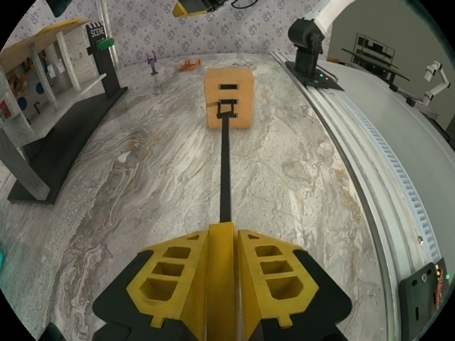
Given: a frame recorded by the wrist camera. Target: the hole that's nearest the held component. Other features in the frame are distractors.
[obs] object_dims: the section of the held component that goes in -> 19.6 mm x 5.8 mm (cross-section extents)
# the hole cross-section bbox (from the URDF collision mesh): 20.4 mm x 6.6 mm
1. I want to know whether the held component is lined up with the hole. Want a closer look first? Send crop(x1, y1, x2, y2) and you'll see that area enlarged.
crop(180, 70, 280, 170)
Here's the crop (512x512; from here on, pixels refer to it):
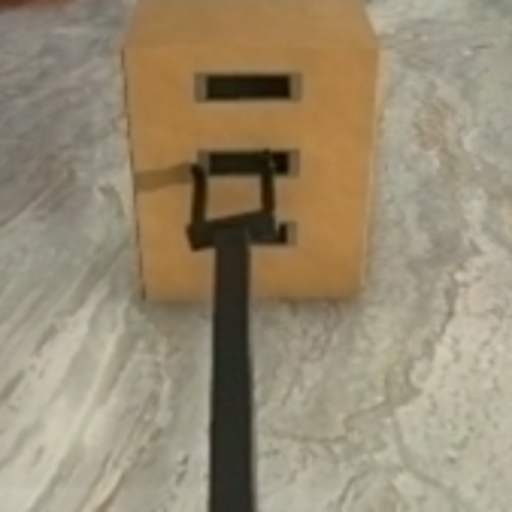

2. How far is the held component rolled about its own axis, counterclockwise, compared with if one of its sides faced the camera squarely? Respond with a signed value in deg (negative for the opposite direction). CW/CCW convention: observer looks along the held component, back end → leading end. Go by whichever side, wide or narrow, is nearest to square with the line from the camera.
13

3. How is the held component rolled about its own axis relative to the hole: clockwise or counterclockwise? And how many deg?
12° counterclockwise

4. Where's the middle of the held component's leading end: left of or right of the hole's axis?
left

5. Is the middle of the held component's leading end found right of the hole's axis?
no

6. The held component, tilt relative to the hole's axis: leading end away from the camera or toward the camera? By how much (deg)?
1° away
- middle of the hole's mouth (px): [248, 163]
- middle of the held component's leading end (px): [232, 164]
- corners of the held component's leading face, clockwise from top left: [190, 162], [269, 147], [273, 167], [196, 182]
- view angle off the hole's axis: 27°
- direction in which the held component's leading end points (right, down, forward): [-0.01, -0.75, 0.66]
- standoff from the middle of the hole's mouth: 0.5 mm
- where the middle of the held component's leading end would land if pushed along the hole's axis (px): [232, 164]
